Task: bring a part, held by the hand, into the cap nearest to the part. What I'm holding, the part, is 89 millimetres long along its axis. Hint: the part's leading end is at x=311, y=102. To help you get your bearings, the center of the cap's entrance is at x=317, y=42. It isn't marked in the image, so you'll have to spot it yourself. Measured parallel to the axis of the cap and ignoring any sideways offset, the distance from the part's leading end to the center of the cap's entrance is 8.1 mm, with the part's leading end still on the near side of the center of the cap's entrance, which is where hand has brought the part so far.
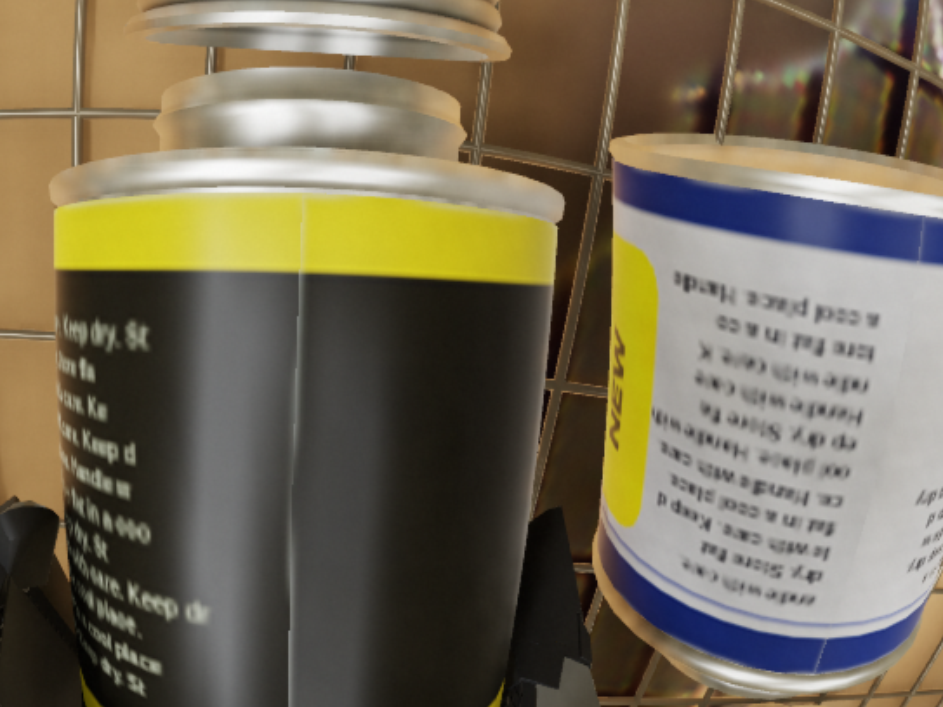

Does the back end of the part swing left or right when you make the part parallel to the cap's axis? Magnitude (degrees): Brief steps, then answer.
Leading end at x=311, y=102
50 mm back along its center line: x=297, y=456
If it were straight, that would be at x=292, y=432
The difference has a component of 6.2 px right
At about 6.68 px/mm, that's 6.2 / 6.68 = 0.9 mm
Its back end leans asin(0.9 / 50) = 1° that way, so its leading end points left
=> 1 degree left
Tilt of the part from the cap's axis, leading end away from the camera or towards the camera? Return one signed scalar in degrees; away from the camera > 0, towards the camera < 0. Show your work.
Leading end at x=311, y=102
50 mm back along its center line: x=297, y=456
If it were straight, that would be at x=292, y=432
The difference has a component of 30.6 px towards the camera
At about 2.95 px/mm, that's 30.6 / 2.95 = 10.4 mm
Its back end leans asin(10.4 / 50) = 12° that way, so its leading end points away from the camera
=> 12
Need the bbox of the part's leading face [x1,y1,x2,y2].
[162, 67, 459, 126]
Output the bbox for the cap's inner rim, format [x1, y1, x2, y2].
[144, 25, 489, 59]
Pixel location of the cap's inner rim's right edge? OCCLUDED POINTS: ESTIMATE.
x=485, y=59
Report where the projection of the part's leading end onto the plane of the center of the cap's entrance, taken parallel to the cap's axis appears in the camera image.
x=314, y=44
